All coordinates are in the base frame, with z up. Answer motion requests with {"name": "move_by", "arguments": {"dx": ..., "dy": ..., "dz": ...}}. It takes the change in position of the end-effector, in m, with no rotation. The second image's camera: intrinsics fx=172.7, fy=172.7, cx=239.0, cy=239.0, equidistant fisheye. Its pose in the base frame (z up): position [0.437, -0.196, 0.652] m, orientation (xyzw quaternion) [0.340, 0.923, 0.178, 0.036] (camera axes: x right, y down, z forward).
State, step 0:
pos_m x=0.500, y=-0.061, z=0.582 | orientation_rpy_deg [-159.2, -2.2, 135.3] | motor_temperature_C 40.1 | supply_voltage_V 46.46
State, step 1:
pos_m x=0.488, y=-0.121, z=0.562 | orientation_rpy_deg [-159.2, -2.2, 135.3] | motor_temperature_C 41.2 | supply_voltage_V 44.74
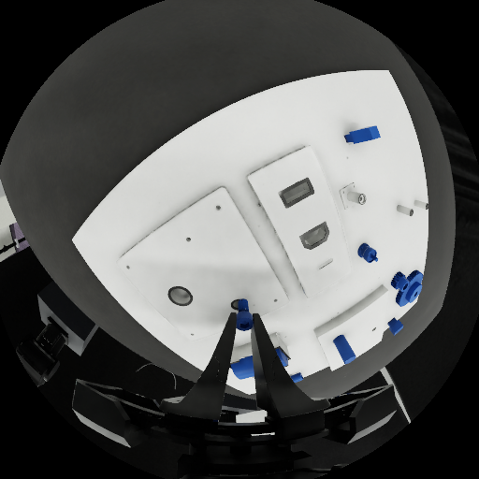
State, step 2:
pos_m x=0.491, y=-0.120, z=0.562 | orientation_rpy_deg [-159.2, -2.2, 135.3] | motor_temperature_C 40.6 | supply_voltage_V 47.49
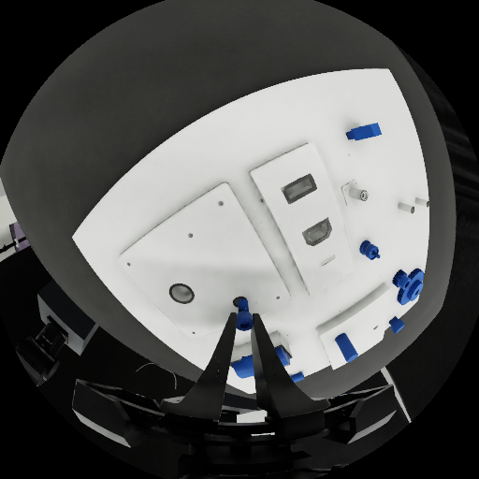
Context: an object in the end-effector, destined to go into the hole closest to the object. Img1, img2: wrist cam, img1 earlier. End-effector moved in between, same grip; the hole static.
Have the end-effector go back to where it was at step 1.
{"name": "move_by", "arguments": {"dx": -0.003, "dy": -0.001, "dz": 0.000}}
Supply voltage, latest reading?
47.49 V
